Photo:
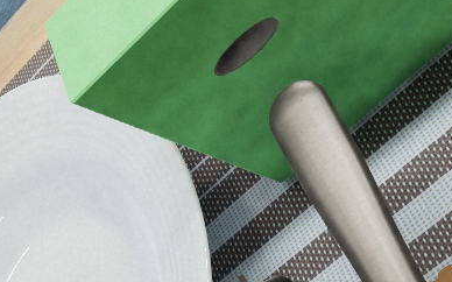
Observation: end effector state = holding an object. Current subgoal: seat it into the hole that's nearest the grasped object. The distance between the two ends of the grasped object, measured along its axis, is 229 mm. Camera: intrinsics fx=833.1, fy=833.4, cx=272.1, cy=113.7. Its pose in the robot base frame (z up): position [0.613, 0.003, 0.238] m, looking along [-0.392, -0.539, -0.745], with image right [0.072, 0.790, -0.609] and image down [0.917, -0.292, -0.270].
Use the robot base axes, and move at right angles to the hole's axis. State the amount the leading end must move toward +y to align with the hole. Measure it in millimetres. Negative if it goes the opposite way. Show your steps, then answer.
Move to the right ≈ -4.5 mm, along [-0.36, 0.84, -0.40]
Move further from the camera ≈ -3.8 mm, along [0.16, -0.36, -0.92]
y: -4.5 × 0.84 + -3.8 × -0.36 = -2.4 mm
So: -2.4
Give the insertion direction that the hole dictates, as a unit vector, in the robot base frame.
[-0.92, -0.39, 0.00]
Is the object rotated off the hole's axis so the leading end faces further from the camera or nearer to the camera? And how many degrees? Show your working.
If it were straight, the object would be seen about 54° from end-on
It's seen about 62° from end-on
Its back end leans 62 - 54 = 8° further from the camera, so its leading end points nearer to the camera
So: 8 degrees nearer
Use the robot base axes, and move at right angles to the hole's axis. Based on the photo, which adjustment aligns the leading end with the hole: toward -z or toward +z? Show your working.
Move to the right ≈ -4.5 mm, along [-0.36, 0.84, -0.40]
Move further from the camera ≈ -3.8 mm, along [0.16, -0.36, -0.92]
z: -4.5 × -0.4 + -3.8 × -0.92 = 5.3 mm
So: +z
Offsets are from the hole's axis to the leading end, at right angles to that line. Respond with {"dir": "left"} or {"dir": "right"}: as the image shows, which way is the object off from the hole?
{"dir": "right"}
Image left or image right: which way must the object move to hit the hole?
Image left
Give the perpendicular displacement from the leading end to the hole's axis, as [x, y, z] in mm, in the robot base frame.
[1.0, -2.4, 5.2]
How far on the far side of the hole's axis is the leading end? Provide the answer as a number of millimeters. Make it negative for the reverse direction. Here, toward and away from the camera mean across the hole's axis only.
3.8
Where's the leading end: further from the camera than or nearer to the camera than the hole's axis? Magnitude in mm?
3.8 mm further
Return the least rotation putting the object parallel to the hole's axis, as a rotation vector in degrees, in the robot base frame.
[3, -7, 3]
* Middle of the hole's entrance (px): x=245, y=47
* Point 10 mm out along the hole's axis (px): x=258, y=71
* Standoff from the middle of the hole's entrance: 16.8 mm
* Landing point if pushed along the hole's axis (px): x=263, y=47
